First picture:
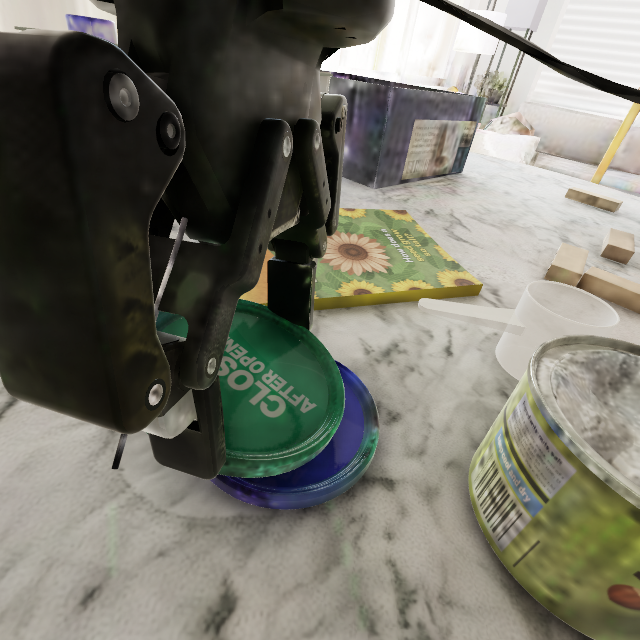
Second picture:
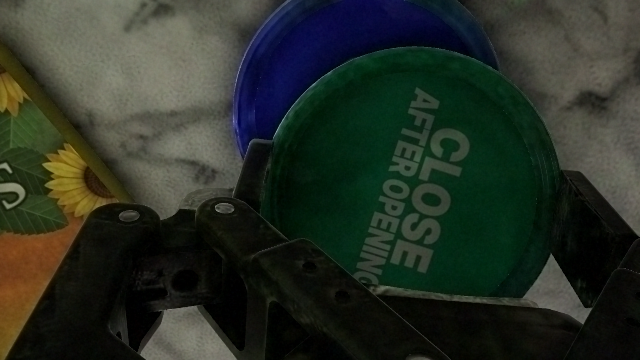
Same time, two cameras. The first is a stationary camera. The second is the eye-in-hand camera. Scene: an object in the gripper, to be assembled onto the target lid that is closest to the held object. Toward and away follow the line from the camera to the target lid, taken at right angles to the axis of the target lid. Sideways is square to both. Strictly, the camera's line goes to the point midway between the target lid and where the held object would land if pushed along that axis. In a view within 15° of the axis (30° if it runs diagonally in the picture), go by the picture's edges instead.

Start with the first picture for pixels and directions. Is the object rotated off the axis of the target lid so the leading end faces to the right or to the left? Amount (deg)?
Left, 15°
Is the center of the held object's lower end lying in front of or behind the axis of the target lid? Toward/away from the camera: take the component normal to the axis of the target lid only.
In front
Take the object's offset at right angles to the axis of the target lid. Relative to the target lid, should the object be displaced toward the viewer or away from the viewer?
Away from the viewer
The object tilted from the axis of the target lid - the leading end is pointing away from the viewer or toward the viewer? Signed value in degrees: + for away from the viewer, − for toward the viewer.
2
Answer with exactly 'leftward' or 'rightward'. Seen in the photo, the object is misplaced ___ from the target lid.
leftward
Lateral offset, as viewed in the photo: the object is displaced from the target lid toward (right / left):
Left
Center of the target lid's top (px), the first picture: (287, 406)
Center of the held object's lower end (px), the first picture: (242, 376)
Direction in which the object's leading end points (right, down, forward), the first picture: [-0.39, 0.74, 0.55]
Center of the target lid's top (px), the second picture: (370, 118)
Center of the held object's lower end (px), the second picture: (408, 198)
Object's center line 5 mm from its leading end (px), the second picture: (412, 201)
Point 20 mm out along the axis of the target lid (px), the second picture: (381, 139)
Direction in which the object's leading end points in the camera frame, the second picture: [-0.02, -0.14, 0.99]
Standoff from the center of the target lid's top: 21.2 mm
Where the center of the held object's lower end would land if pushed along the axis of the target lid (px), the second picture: (395, 171)
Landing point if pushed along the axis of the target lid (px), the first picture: (242, 410)
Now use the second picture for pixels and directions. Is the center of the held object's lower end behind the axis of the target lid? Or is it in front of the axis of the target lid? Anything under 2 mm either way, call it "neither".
Behind
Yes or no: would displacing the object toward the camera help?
Yes
